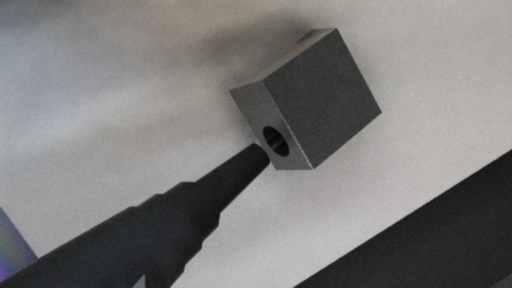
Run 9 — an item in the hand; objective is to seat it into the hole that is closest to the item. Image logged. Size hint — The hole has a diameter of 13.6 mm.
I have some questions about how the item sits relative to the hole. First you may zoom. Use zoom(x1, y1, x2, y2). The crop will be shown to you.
zoom(160, 90, 320, 250)
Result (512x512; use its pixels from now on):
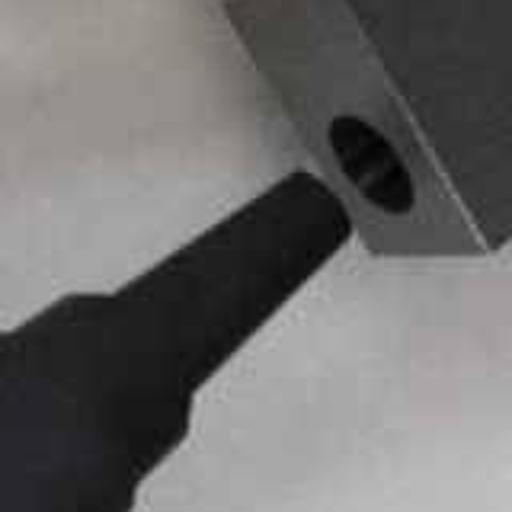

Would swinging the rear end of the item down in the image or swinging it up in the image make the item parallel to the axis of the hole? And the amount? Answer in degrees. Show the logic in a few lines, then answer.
Leading end at x=320, y=205
30 mm back along its center line: x=121, y=367
If it were straight, that would be at x=118, y=362
The difference has a component of 5.7 px down in the image
At about 9.39 px/mm, that's 5.7 / 9.39 = 0.6 mm
Its rear end leans asin(0.6 / 30) = 1° that way, so its leading end points up in the image
So: up, 1°

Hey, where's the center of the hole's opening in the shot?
x=370, y=164

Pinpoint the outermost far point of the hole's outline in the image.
x=350, y=180

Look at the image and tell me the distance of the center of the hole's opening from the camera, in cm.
20.5 cm

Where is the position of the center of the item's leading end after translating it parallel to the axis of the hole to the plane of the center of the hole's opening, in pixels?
x=366, y=170
